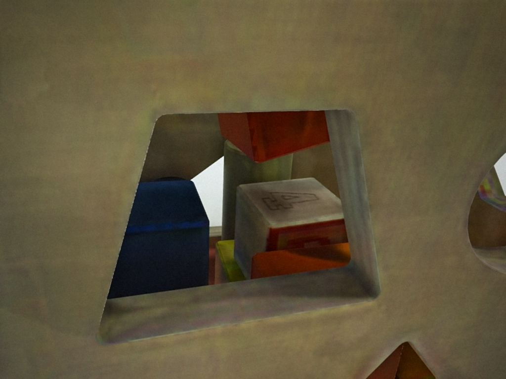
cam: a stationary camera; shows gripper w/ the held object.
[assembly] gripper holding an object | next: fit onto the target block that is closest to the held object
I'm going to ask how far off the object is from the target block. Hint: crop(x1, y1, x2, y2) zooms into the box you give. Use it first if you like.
crop(160, 80, 360, 280)
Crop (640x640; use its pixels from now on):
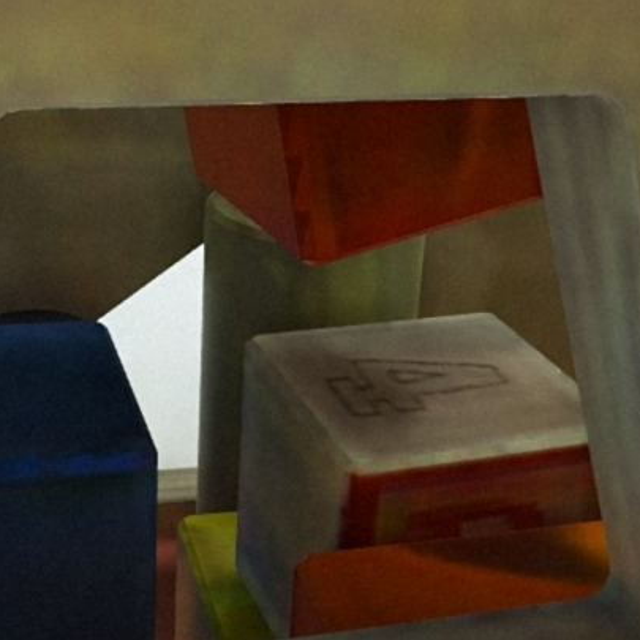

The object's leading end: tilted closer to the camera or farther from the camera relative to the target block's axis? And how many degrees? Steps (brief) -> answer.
If it were straight, the object would be seen about 73° from end-on
It's seen about 70° from end-on
Its tail end leans 73 - 70 = 3° closer to the camera, so its leading end points farther from the camera
So: Farther, 3 degrees

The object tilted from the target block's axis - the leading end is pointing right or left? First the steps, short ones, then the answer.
Leading end at [389, 180]
10 mm back along its center line: [376, 75]
If it were straight, that would be at [398, 73]
The difference has a component of 21.7 px left
At about 11.15 px/mm, that's 21.7 / 11.15 = 1.9 mm
Its tail end leans asin(1.9 / 10) = 11° that way, so its leading end points right
So: Right

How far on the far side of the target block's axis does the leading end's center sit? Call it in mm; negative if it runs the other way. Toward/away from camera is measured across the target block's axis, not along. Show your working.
Leading end at [389, 180], target block at [378, 384]
Gap along the axis ≈ 19.7 mm
Pushed straight on, it lands at [372, 371]
Its miss has a component of 12.4 px farther from the camera
Scale that way ≈ 4.35 px/mm
Offset = 12.4 / 4.35 = 2.9 mm
So: 2.9

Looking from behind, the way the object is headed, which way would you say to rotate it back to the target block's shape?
Clockwise.

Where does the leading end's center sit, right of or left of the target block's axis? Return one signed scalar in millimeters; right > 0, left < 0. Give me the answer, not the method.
-0.7

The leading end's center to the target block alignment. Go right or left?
Right

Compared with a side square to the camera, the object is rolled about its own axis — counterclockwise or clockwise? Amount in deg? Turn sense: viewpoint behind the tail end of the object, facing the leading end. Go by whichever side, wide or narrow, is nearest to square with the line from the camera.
Counterclockwise, 24 degrees
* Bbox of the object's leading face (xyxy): [193, 107, 612, 274]
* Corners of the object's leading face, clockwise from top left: [193, 179], [452, 107], [612, 181], [307, 274]
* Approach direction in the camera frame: [-0.06, 0.91, 0.41]
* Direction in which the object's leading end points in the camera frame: [0.14, 0.88, 0.45]
